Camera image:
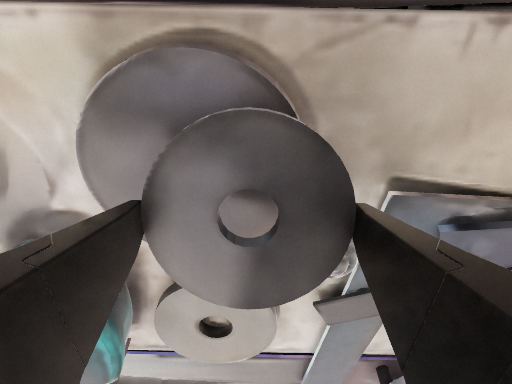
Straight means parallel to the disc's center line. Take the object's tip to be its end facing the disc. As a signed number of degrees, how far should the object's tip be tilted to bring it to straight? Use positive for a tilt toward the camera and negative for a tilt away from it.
+13°

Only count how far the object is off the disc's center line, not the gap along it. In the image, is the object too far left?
No

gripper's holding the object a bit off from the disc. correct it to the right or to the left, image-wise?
to the left

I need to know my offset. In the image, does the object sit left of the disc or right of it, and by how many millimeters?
Right of it, 24.7 mm

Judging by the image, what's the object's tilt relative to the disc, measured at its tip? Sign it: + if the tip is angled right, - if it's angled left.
3°
